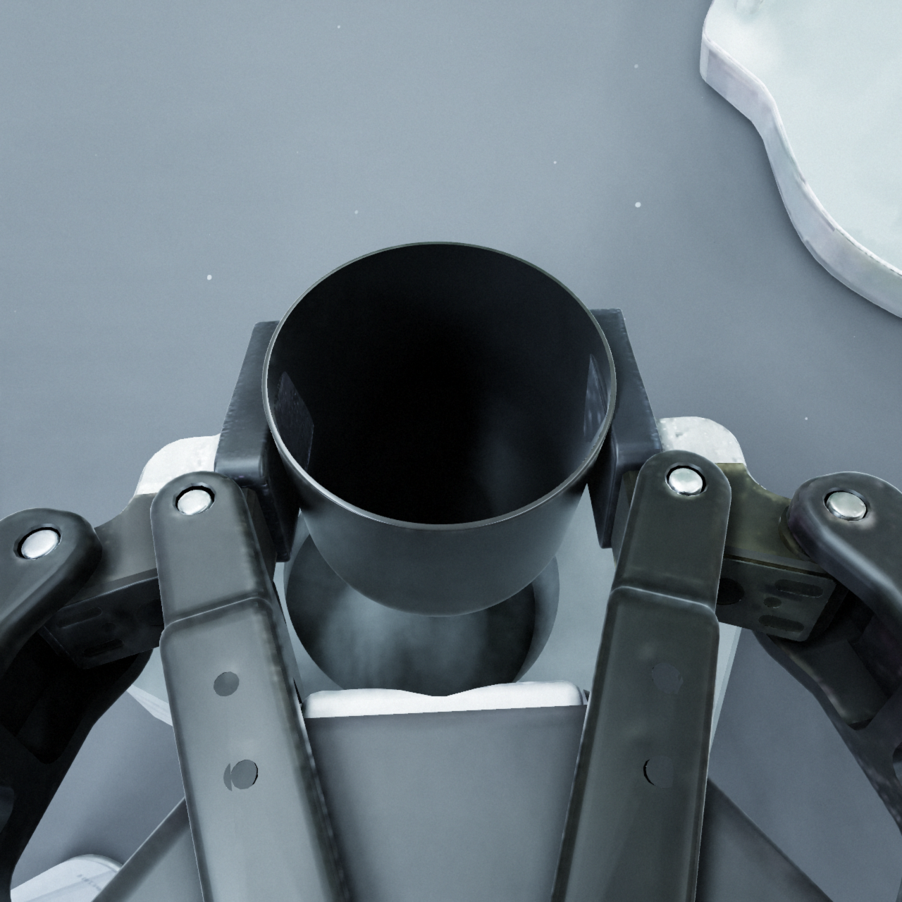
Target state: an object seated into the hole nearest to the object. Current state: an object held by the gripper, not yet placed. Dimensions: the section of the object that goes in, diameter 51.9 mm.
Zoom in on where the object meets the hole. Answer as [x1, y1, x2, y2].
[90, 190, 630, 730]
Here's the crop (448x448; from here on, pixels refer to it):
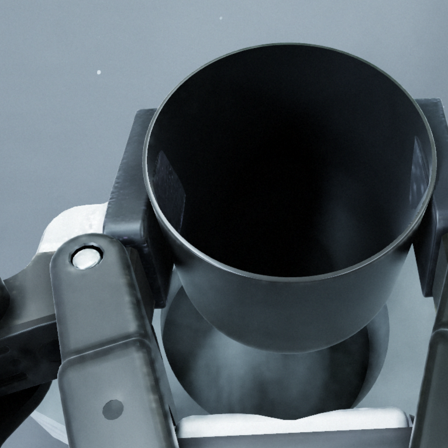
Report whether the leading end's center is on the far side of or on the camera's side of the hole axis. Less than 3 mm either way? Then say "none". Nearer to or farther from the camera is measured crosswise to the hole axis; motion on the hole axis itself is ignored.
Far side
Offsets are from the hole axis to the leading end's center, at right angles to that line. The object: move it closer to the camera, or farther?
Closer
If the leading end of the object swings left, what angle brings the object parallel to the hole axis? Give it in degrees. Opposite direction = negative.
+8
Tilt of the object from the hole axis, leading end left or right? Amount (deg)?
Right, 8°
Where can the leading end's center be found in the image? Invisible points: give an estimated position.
(288, 273)
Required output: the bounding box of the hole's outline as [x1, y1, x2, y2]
[160, 214, 389, 435]
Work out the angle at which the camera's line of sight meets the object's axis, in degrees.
25°
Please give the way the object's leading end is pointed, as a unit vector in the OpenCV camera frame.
[-0.02, 0.50, 0.86]
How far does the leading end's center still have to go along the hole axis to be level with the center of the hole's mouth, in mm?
4.3 mm
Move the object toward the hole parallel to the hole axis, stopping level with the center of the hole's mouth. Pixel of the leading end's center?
(286, 279)
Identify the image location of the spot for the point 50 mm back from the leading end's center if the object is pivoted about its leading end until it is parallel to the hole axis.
(329, 167)
